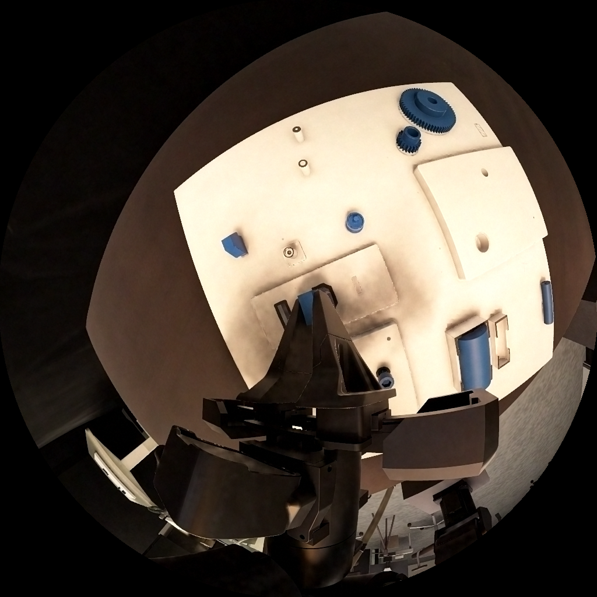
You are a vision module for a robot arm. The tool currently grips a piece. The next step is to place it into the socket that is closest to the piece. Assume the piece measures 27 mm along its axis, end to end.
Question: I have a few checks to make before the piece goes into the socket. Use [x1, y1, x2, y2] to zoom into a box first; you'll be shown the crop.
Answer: [270, 260, 370, 360]
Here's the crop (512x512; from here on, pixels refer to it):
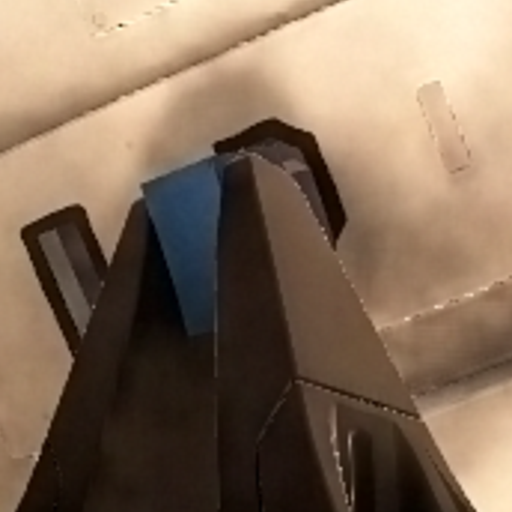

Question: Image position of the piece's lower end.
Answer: x=301, y=216

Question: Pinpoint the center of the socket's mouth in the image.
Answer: x=285, y=195

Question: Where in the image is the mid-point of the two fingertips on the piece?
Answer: x=210, y=189

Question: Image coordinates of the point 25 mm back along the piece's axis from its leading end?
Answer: x=207, y=246

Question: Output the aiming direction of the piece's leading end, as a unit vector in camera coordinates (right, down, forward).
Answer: [0.60, -0.14, 0.78]

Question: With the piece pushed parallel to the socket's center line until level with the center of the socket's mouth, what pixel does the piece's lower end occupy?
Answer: x=305, y=207

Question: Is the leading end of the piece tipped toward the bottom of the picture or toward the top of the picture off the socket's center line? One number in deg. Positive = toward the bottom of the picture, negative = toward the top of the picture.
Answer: -2

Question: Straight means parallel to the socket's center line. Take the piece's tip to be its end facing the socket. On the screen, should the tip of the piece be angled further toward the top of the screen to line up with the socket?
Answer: No

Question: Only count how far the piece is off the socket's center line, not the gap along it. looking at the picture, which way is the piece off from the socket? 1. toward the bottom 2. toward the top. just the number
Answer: 1

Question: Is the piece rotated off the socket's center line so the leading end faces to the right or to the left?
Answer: Right

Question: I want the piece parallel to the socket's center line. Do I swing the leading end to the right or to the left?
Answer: Left
